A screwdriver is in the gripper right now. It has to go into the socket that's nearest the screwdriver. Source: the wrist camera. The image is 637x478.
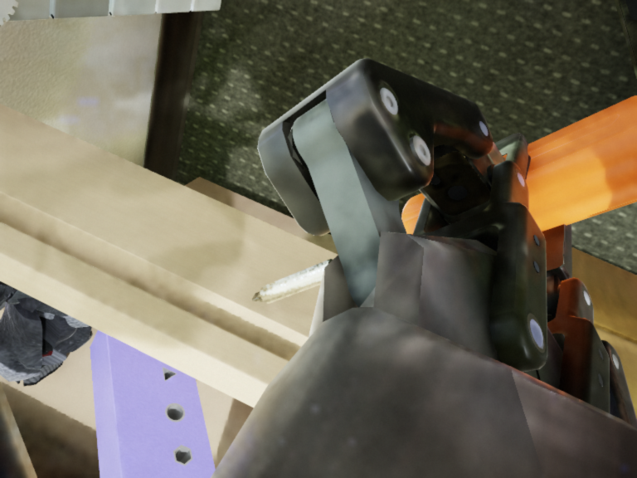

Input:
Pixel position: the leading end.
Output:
(252, 300)

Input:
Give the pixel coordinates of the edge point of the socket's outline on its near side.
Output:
(170, 418)

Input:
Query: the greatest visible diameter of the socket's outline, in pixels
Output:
17

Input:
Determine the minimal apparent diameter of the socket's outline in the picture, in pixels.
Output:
15

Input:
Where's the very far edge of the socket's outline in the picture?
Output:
(179, 406)

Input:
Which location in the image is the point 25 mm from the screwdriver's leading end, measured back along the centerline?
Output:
(284, 287)

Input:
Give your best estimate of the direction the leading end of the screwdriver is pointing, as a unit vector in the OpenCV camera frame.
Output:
[-0.72, 0.33, 0.61]

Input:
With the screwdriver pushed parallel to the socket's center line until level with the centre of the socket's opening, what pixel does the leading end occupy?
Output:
(167, 420)

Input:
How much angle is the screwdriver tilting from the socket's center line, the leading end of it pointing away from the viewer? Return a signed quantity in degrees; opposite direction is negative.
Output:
+11

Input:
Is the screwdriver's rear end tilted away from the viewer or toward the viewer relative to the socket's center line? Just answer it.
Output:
Toward

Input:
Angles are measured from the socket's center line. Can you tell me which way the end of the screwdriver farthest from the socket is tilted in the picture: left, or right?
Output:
Right

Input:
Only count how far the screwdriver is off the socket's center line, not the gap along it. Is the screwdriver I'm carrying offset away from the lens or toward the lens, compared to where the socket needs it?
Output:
It's offset toward the lens.

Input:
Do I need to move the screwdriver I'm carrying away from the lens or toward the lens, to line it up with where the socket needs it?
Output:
I need to move it away from the lens.

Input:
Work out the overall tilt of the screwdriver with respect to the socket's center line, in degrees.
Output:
25
